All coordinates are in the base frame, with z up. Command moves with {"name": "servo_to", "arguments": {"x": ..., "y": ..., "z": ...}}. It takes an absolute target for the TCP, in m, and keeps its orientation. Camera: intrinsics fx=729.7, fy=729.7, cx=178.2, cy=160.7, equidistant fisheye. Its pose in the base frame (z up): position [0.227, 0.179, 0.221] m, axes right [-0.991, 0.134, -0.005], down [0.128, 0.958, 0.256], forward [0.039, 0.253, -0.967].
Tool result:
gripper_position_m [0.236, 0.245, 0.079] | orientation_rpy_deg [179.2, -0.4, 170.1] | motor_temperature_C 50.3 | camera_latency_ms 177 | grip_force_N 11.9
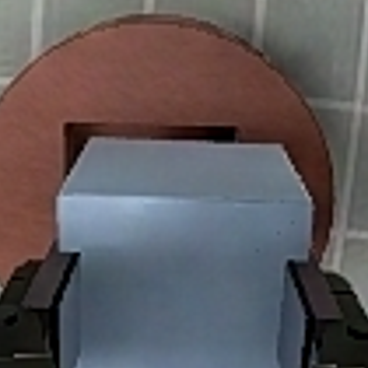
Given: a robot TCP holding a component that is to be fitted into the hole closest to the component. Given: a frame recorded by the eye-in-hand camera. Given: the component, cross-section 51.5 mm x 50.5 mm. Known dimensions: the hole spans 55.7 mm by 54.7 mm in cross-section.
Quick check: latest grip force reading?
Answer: 11.9 N
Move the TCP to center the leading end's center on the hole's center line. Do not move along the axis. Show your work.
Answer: Now at [0.236, 0.245, 0.079]
Move by [0.011, 0.004, 0.000]
x: 0.236 + 0.011 = 0.247
y: 0.245 + 0.004 = 0.249
z: 0.079 + 0.000 = 0.079
Answer: {"name": "servo_to", "arguments": {"x": 0.247, "y": 0.249, "z": 0.079}}
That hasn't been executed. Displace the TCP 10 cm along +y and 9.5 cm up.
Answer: {"name": "servo_to", "arguments": {"x": 0.236, "y": 0.345, "z": 0.174}}
